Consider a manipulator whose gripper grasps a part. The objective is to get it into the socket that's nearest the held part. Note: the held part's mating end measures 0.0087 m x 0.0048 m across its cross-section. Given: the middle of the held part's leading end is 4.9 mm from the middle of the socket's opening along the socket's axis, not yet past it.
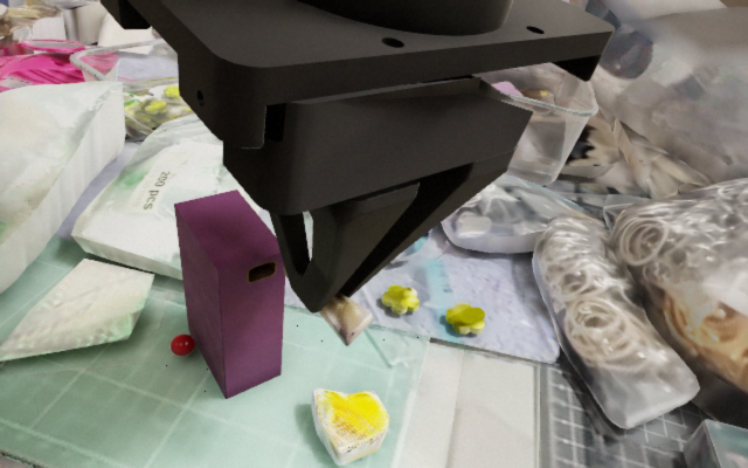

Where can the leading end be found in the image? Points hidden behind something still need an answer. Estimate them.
(288, 266)
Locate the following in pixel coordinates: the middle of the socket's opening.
(262, 271)
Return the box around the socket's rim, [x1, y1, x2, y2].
[248, 262, 275, 281]
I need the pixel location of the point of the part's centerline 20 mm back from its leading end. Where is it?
(319, 294)
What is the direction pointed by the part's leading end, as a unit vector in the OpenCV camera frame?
[-0.64, -0.45, 0.63]
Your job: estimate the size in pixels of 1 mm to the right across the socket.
2.8
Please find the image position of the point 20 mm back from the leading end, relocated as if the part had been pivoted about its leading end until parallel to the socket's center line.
(316, 300)
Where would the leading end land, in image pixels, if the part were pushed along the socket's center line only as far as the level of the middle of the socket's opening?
(282, 258)
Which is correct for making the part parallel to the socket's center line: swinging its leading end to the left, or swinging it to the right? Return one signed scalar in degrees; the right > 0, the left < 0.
+6
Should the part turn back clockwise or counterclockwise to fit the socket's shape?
clockwise
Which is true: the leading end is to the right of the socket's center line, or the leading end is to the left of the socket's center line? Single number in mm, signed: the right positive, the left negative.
+8.8
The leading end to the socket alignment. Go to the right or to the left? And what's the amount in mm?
8.8 mm left
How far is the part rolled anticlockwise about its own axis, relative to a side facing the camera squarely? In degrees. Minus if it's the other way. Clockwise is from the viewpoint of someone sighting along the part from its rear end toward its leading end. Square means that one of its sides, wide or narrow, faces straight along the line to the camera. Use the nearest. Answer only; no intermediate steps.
-23
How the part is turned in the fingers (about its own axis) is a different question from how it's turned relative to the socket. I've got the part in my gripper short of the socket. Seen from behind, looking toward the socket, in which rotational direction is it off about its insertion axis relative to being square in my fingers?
Counter-clockwise
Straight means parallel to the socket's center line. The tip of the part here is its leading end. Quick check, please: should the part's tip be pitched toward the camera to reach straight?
Yes
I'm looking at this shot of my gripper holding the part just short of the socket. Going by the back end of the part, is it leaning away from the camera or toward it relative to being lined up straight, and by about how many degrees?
Toward the camera, 4°
